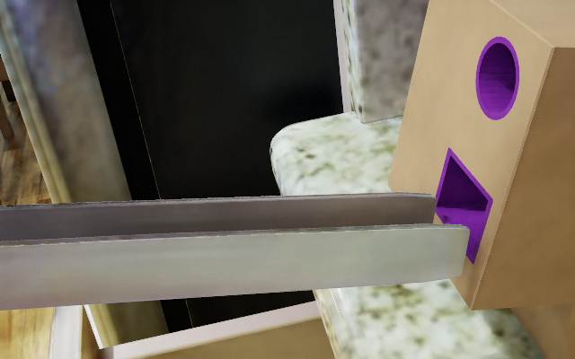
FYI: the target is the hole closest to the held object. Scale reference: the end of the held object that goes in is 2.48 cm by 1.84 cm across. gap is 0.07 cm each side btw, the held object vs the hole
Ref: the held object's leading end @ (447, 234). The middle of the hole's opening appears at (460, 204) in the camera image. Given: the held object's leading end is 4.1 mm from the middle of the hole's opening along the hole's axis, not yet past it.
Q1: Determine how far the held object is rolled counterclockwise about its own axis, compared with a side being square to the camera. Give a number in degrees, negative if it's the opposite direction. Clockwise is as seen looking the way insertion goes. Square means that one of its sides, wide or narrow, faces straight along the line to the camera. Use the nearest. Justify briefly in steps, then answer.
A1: Across its leading end, its midline runs from (443, 257) to (451, 209)
Square to the camera, that would run from (449, 260) to (445, 207)
So it's rolled about 28° clockwise
So: -28
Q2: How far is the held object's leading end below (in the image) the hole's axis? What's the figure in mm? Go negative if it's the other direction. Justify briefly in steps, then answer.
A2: Leading end at (447, 234), hole at (460, 204)
Gap along the axis ≈ 4.1 mm
Pushed straight in, it lands at (459, 233)
Its miss has a component of 29.1 px toward the bottom of the picture
Scale that way ≈ 3.28 px/mm
Offset = 29.1 / 3.28 = 8.9 mm
So: 8.9
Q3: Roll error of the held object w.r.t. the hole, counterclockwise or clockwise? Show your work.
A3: Across its leading end, its midline runs from (443, 257) to (451, 209)
Matched to the hole, that would run from (441, 255) to (453, 211)
So it's rolled about 8° counterclockwise
So: counterclockwise
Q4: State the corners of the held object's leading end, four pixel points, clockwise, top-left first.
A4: (434, 193), (471, 228), (461, 277), (426, 239)
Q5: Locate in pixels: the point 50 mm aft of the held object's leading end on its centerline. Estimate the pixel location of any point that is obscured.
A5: (289, 241)
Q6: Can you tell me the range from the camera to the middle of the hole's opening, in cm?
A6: 25.3 cm
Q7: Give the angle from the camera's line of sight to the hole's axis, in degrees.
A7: 62 degrees
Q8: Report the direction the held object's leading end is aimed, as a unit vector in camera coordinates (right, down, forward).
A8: [0.96, -0.03, 0.28]
